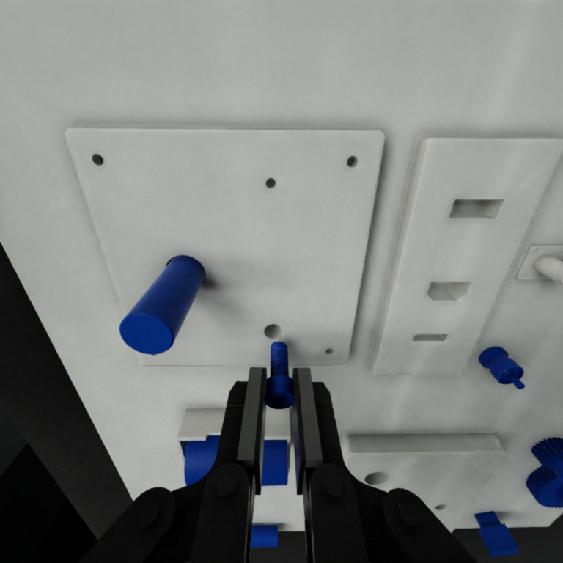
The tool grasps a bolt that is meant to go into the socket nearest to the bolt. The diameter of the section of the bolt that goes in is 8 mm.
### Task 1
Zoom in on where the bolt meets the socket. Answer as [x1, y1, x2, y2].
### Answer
[210, 300, 330, 420]
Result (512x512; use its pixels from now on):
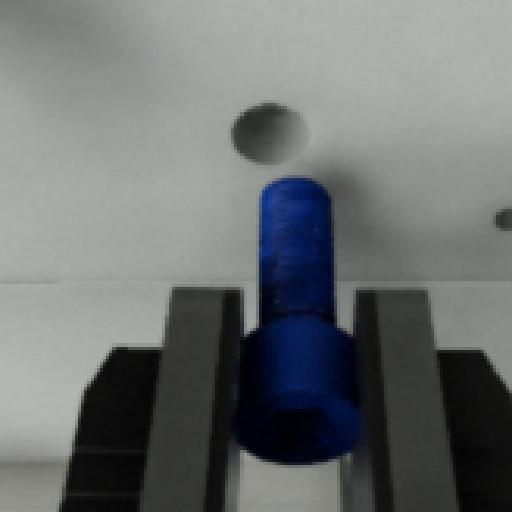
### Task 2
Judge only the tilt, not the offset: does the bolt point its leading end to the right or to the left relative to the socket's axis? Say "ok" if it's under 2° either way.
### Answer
ok
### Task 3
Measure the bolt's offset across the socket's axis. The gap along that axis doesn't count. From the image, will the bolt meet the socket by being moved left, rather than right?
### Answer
Yes
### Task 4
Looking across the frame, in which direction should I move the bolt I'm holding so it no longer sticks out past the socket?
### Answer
To the left.
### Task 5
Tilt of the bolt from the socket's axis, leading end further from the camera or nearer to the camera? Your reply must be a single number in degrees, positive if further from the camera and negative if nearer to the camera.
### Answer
-6
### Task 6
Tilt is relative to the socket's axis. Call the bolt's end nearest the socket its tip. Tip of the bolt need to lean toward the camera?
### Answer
No
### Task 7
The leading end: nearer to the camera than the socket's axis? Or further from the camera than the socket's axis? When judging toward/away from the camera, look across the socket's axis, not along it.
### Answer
Further
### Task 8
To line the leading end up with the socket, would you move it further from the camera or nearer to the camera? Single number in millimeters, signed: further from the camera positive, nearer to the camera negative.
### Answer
-4.5
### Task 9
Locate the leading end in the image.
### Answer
(295, 199)
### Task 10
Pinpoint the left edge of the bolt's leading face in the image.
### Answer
(259, 199)
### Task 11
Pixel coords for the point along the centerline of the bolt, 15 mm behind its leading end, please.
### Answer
(297, 311)
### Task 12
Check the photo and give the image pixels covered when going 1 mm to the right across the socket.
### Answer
8.6
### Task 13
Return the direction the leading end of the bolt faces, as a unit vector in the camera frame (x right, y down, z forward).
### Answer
[-0.02, -0.57, 0.82]
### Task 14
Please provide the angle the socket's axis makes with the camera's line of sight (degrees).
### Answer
39
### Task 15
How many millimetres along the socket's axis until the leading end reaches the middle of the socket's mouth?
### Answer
5.7 mm
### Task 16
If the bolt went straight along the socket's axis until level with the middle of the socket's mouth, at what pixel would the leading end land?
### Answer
(295, 166)
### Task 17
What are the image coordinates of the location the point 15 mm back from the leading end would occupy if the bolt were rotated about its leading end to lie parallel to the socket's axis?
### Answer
(297, 301)
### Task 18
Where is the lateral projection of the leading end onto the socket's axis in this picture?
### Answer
(270, 169)
